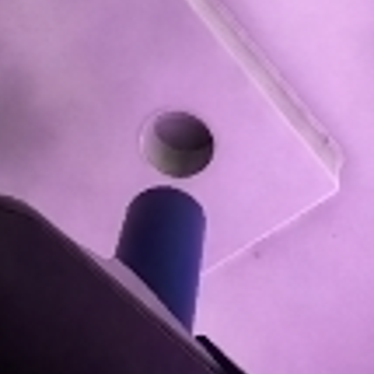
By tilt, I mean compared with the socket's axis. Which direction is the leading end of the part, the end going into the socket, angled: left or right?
left
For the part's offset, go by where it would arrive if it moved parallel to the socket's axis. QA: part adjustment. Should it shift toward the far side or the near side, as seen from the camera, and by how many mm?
Far side, 3.3 mm
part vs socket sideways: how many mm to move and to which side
2.7 mm, left
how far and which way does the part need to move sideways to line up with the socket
2.7 mm left
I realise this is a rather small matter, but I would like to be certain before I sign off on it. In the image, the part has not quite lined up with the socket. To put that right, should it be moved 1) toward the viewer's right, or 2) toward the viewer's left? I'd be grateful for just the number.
2
